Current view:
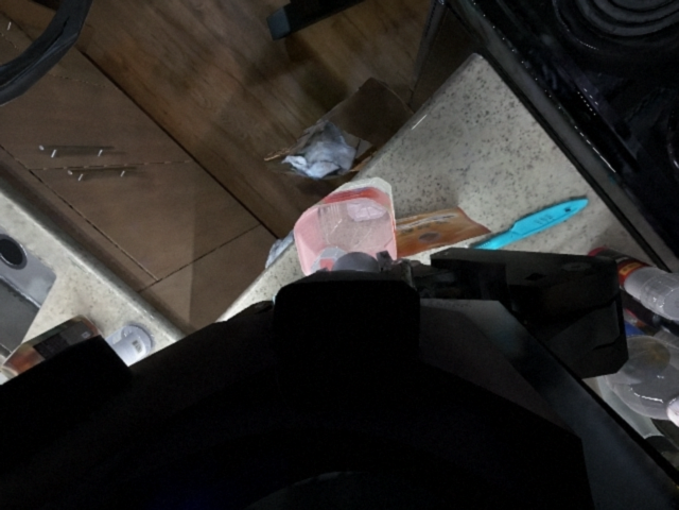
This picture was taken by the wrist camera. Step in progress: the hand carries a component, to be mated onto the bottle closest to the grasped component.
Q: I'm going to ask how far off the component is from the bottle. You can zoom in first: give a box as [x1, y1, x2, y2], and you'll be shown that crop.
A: [270, 170, 440, 340]
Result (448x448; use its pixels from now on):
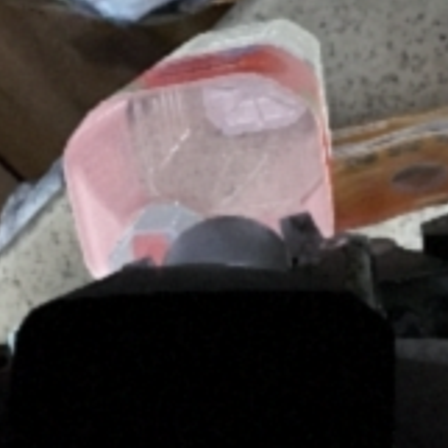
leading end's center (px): (228,281)
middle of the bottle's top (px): (156,274)
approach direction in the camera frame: [0.17, -0.34, 0.93]
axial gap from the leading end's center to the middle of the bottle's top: 16.9 mm
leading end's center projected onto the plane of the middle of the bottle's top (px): (235,254)
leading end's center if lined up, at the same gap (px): (142,302)
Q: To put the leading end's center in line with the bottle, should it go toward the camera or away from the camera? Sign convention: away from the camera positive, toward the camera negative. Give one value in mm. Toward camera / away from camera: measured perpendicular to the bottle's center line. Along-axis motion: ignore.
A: 13.7
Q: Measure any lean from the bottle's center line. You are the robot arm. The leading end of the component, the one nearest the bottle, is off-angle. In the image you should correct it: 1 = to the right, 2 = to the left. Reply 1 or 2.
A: 1
